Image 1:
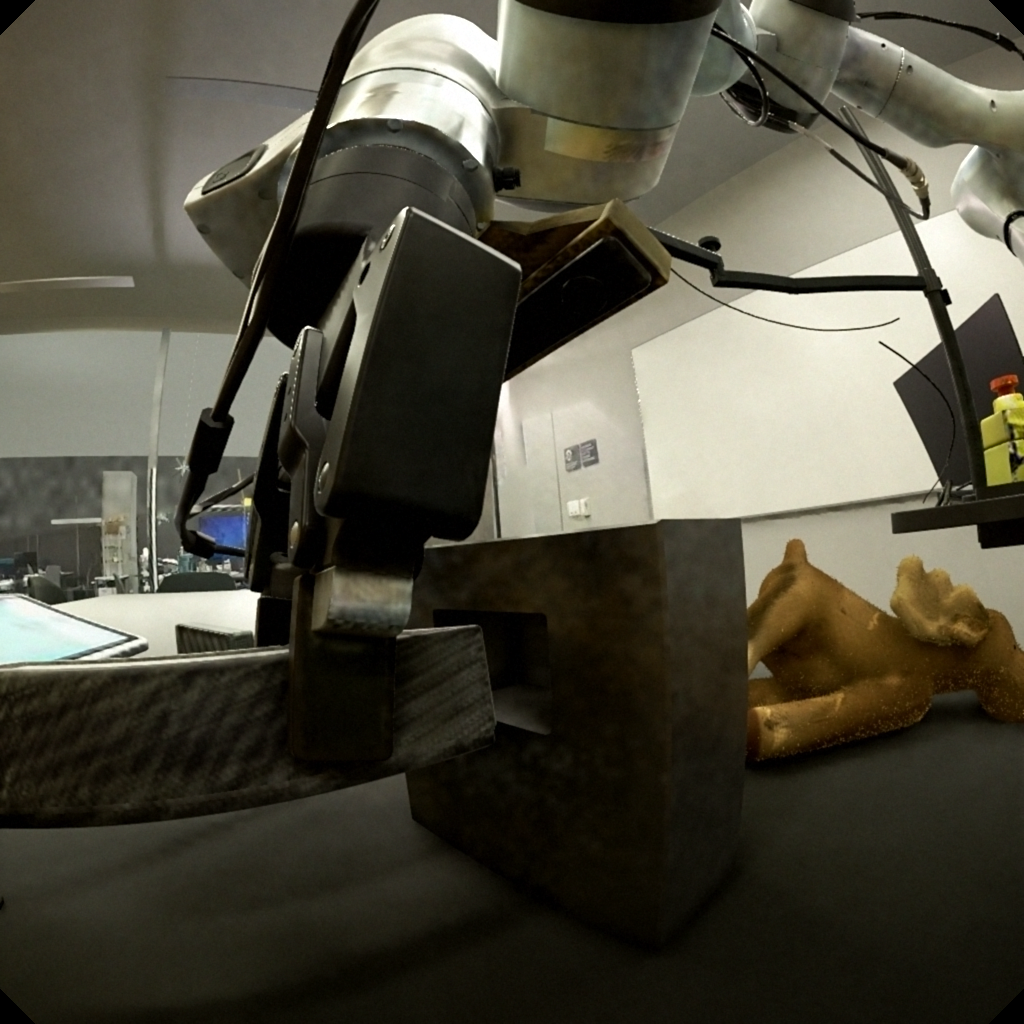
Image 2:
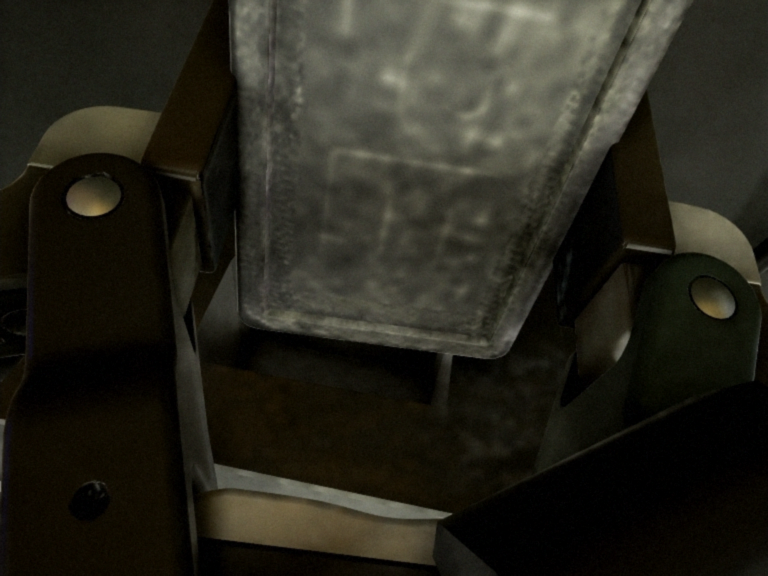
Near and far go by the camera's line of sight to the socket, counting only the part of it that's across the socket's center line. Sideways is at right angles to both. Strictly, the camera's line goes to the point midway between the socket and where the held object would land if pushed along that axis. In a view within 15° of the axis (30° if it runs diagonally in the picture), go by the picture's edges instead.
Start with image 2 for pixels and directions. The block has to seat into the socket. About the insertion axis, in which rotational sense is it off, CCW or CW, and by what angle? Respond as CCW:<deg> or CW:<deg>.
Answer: CCW:6.2

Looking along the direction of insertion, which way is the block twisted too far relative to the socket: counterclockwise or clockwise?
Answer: counterclockwise

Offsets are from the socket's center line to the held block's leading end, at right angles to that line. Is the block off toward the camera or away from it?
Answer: away

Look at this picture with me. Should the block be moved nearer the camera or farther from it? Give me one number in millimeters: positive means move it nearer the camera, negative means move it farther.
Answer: +2 mm

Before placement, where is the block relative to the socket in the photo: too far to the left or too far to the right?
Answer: It's too far to the right.

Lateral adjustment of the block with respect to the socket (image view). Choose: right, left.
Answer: Left

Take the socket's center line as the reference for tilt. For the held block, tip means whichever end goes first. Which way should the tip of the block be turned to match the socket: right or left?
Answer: Right

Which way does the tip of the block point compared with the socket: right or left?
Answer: Left

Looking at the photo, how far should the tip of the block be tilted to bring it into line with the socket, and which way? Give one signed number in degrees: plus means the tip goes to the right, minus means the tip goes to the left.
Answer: 3.1°
